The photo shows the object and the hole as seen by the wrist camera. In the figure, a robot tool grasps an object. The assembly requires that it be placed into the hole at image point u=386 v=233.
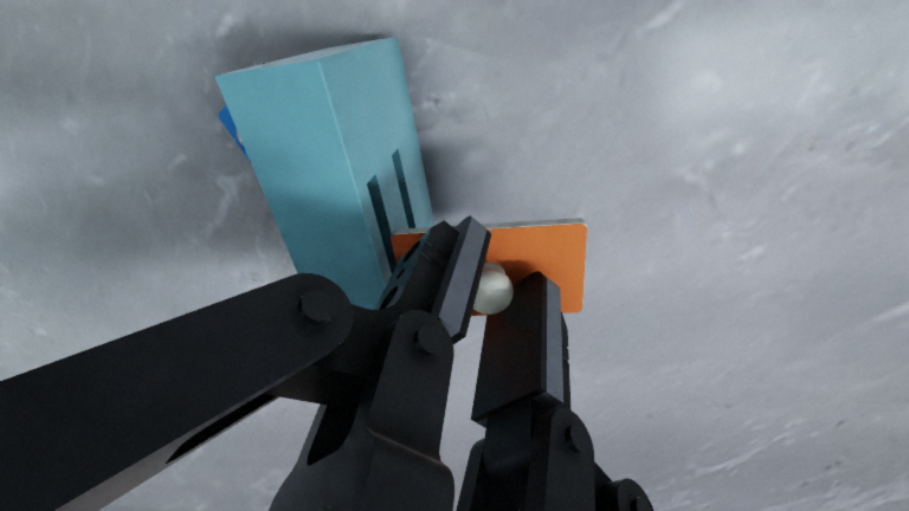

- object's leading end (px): [400, 275]
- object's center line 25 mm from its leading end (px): [483, 272]
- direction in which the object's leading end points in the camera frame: [-0.99, 0.05, 0.14]
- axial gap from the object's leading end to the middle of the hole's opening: 3.1 mm
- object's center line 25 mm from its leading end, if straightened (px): [483, 272]
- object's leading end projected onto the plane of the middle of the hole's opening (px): [390, 276]

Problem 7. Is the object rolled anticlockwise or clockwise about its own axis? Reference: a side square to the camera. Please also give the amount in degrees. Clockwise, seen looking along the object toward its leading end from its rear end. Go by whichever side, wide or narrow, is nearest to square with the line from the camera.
34° anticlockwise

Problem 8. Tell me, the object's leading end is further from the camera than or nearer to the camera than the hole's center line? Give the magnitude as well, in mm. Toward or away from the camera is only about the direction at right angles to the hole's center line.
2.0 mm further

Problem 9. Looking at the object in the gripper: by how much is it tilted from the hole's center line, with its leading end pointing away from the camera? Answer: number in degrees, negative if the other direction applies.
-4

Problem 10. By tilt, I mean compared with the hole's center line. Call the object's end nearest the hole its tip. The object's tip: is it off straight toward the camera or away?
Toward, by 4°.
